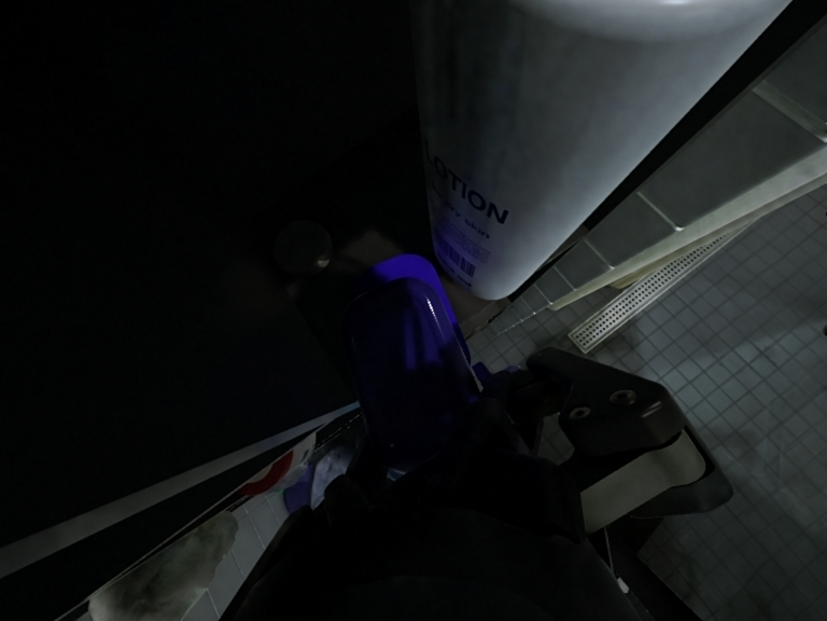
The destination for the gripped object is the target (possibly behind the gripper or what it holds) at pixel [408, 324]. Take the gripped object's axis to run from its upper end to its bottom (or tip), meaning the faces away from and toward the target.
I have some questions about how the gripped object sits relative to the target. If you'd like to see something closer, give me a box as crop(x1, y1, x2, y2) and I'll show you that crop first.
crop(130, 141, 610, 621)
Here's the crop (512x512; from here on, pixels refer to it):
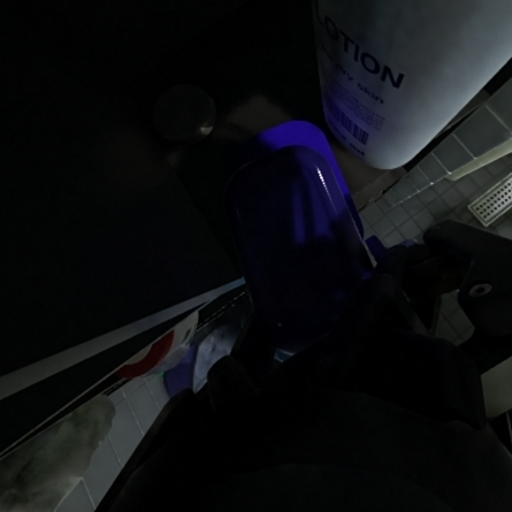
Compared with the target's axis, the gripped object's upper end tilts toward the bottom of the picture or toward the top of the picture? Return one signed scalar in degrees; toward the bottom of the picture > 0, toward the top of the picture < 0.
-1
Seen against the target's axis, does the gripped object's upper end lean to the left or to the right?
left
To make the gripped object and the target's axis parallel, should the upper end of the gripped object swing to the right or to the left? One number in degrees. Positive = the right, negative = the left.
6
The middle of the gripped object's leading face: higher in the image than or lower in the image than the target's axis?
lower
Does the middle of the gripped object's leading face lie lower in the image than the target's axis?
yes
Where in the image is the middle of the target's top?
(297, 196)
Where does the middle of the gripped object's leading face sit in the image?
(295, 242)
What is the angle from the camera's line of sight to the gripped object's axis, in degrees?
14 degrees
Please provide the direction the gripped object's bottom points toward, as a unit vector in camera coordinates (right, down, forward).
[0.22, 0.21, 0.95]
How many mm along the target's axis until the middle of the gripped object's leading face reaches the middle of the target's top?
Can't tell exactly when looking along the axis: about 29 to 51 mm. A side view would settle it.
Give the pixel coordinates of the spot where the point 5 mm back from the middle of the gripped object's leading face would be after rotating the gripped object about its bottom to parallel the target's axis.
(294, 242)
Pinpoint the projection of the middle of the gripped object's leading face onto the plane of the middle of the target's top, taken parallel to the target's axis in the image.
(302, 241)
